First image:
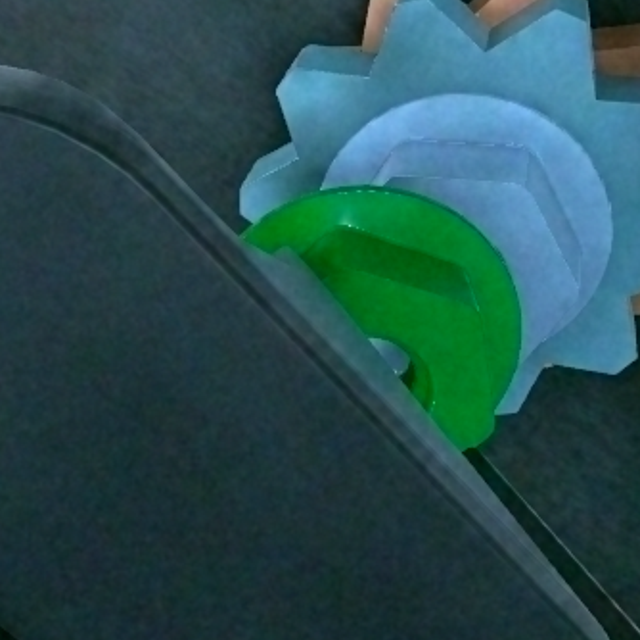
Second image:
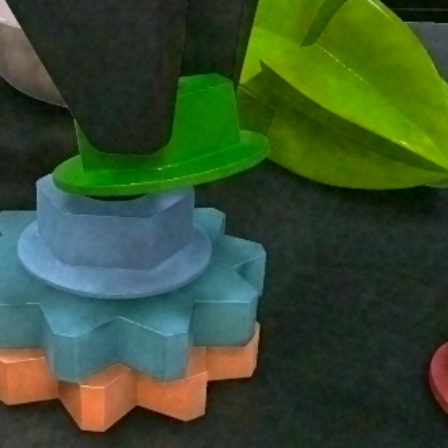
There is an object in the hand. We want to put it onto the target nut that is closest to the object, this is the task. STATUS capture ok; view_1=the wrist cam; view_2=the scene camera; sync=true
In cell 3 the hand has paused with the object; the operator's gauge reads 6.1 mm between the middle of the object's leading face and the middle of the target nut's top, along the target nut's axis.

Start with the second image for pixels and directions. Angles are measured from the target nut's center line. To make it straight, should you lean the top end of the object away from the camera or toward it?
toward
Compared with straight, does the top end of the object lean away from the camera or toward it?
away
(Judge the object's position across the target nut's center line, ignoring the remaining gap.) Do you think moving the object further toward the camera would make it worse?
Yes
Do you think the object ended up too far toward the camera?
Yes
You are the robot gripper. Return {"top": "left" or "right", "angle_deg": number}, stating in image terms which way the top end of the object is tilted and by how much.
{"top": "left", "angle_deg": 10}
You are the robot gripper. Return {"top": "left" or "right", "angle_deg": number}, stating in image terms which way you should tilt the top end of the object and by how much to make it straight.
{"top": "right", "angle_deg": 10}
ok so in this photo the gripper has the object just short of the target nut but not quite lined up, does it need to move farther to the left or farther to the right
farther to the left
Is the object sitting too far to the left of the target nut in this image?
No
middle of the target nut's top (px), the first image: (448, 284)
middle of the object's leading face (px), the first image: (357, 336)
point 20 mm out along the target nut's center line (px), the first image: (427, 389)
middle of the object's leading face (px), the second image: (159, 166)
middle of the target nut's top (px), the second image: (114, 184)
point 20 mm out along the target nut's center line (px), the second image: (115, 69)
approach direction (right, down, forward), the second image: [0.02, 0.91, 0.40]
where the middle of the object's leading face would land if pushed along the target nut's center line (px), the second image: (158, 201)
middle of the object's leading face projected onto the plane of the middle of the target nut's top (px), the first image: (366, 307)
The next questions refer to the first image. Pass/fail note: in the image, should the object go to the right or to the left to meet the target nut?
To the right
